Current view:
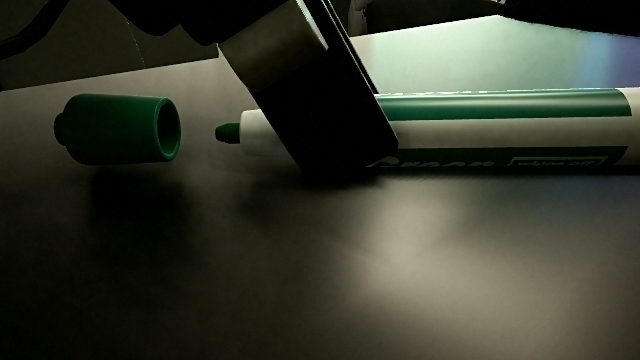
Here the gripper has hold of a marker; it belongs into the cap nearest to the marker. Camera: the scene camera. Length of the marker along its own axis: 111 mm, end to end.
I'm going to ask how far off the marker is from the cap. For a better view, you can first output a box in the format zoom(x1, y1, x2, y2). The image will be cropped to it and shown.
zoom(140, 50, 340, 250)
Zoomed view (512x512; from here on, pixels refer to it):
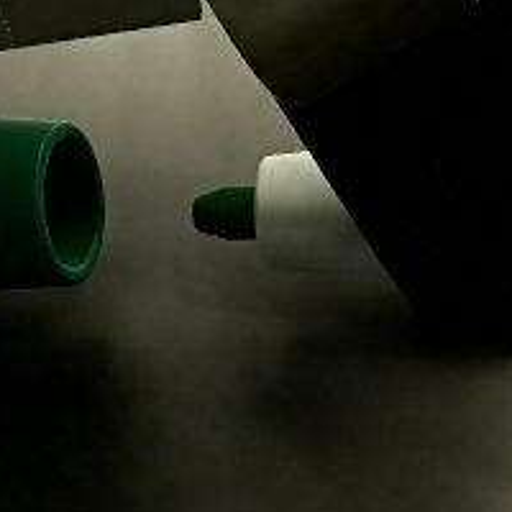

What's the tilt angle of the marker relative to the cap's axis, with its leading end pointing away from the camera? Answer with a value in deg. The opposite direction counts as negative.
-1

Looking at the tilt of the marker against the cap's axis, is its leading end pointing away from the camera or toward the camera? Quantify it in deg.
Toward, 1°

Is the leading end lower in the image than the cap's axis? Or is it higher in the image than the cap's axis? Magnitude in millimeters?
Lower, 1.1 mm

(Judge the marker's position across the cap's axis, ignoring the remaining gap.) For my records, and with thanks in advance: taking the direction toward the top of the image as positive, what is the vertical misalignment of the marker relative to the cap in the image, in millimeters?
-1.1 mm

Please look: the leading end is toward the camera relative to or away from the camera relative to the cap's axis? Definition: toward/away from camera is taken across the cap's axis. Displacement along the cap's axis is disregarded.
Away

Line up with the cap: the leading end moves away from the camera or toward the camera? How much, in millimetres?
Toward, 3.1 mm

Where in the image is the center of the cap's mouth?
(73,203)

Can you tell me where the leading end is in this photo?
(195,214)

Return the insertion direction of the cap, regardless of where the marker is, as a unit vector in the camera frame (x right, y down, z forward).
[-1.00, 0.00, 0.07]

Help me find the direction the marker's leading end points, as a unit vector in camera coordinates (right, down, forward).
[-1.00, 0.01, 0.06]

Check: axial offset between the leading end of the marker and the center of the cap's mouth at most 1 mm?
No

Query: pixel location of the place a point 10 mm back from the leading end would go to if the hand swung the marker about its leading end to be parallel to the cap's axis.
(296,213)

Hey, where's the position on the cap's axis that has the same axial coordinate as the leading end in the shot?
(185,202)

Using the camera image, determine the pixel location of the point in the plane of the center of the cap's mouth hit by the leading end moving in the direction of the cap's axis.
(87,214)
